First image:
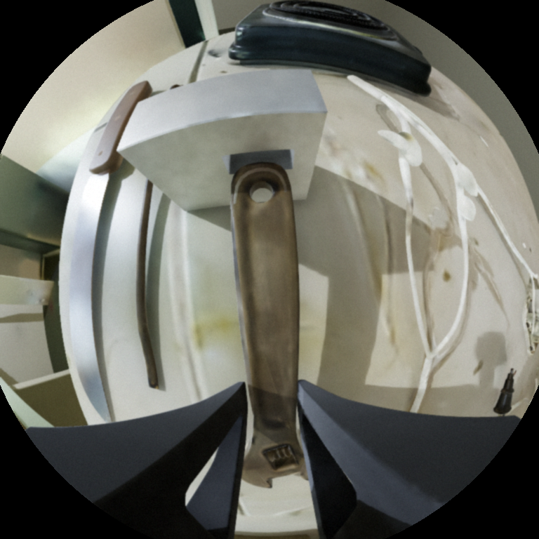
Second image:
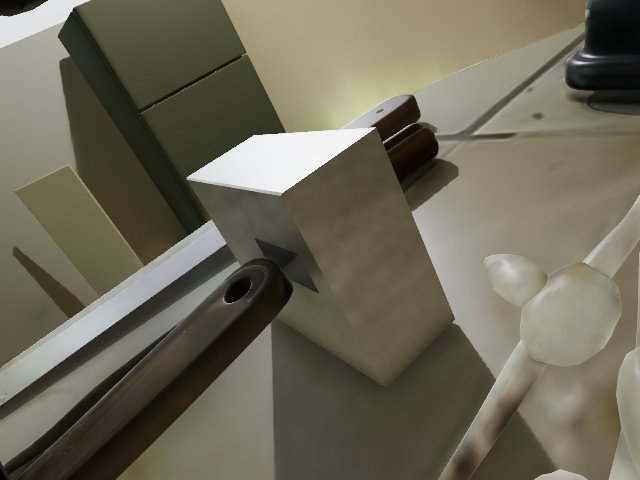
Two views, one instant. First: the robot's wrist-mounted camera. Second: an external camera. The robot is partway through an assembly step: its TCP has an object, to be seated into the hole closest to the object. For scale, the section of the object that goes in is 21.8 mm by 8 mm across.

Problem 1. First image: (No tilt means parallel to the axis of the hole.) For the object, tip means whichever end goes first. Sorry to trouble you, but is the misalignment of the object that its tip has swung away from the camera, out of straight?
No
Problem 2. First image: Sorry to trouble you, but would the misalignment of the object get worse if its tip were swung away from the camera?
No
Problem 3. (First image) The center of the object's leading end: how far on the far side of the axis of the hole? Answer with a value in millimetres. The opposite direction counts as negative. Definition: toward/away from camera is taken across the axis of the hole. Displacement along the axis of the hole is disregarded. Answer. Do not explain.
0
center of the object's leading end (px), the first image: (259, 165)
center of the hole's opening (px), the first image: (259, 161)
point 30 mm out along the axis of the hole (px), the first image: (262, 232)
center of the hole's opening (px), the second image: (284, 263)
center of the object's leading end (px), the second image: (278, 268)
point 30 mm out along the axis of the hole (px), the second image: (196, 331)
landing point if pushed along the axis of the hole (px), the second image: (284, 263)
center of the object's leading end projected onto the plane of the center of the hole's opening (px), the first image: (259, 161)
